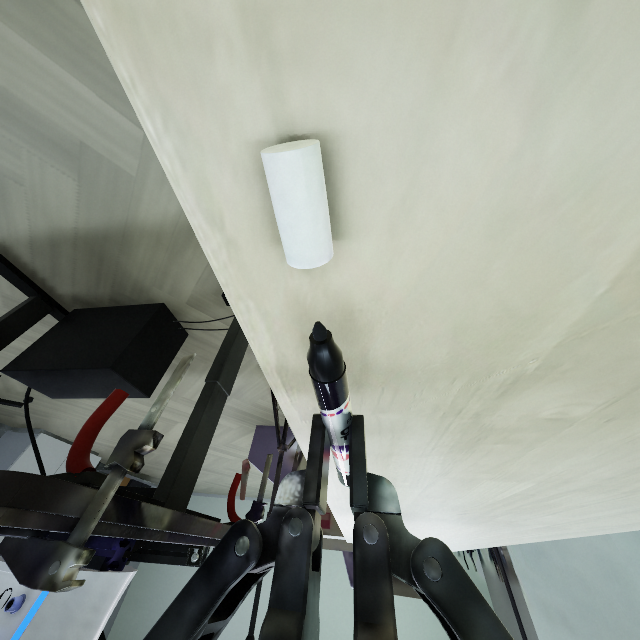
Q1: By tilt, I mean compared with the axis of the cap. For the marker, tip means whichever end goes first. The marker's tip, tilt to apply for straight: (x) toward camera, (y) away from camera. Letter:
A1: x

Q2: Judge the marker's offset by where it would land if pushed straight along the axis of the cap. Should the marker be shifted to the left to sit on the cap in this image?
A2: No

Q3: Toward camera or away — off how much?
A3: 10.0 mm toward the camera.

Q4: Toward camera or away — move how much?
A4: 10.0 mm away from the camera.
